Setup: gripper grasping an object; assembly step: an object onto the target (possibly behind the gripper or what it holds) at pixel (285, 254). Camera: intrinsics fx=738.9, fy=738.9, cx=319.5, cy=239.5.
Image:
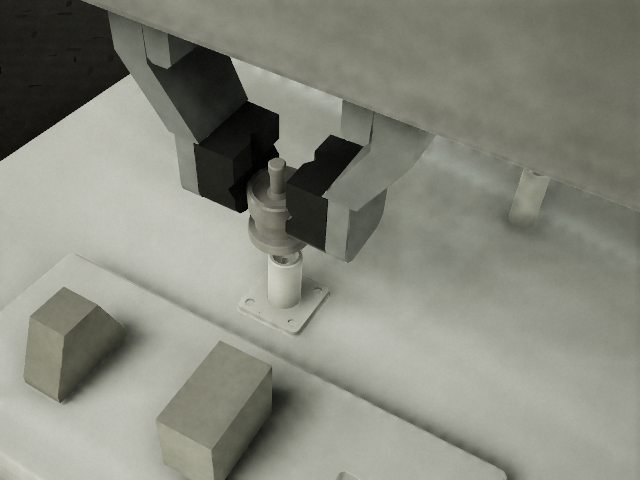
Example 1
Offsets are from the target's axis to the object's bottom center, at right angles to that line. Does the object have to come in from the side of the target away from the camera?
No
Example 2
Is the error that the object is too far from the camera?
No
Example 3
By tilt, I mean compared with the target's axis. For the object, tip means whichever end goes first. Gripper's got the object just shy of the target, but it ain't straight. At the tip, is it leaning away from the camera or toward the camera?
Away
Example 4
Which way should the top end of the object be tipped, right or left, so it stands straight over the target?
It should be tipped right.
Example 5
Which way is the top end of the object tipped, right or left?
It's tipped left.
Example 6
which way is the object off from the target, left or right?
left
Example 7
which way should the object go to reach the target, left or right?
right
